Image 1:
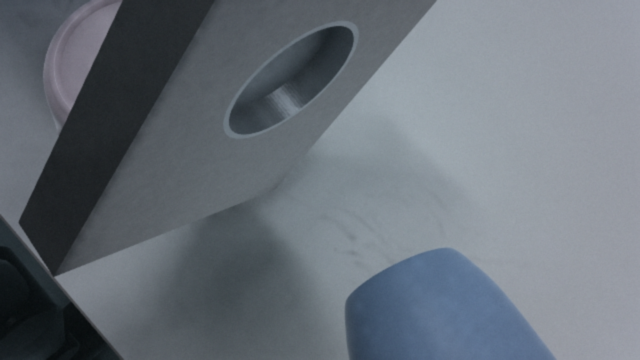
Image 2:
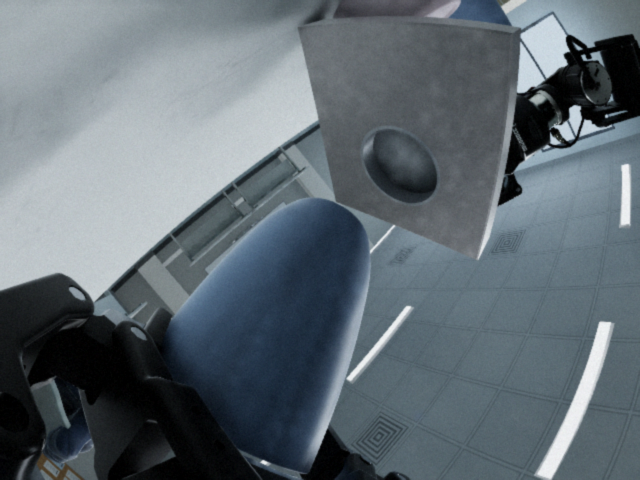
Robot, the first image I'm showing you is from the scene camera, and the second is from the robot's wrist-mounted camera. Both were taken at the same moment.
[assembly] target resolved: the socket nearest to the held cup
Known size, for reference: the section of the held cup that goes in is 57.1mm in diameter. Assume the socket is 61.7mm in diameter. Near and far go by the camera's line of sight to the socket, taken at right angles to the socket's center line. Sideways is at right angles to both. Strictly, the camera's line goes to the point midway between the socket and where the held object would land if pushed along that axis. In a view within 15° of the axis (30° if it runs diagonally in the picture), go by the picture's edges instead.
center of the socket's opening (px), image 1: (292, 83)
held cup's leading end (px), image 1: (401, 279)
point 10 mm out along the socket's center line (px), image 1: (308, 101)
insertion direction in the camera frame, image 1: [-0.61, -0.77, 0.22]
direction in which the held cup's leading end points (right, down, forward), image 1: [-0.39, -0.81, 0.43]
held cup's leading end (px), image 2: (326, 231)
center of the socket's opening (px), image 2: (398, 167)
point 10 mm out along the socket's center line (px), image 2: (391, 174)
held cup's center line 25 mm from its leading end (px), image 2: (306, 267)
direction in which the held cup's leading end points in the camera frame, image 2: [0.39, -0.70, 0.60]
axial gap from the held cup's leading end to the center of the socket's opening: 86 mm
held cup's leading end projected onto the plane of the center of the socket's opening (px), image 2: (405, 154)
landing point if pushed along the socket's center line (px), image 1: (265, 108)
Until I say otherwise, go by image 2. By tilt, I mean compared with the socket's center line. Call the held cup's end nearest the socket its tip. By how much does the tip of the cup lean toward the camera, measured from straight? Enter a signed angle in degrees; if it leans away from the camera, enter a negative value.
-12°
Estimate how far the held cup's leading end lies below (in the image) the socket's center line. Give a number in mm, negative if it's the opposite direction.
-3
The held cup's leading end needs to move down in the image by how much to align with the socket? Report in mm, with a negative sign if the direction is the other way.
3
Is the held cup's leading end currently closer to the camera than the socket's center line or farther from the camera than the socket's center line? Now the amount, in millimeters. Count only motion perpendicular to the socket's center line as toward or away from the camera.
15 mm closer
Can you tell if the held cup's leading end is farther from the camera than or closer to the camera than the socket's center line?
closer
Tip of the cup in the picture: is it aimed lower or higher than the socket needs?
higher
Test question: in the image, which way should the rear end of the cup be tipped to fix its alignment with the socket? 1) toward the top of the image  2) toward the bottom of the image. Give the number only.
1
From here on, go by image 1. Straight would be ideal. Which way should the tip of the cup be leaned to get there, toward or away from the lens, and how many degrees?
Toward the lens, 14°
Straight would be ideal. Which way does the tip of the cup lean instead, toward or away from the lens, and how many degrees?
Away from the lens, 14°
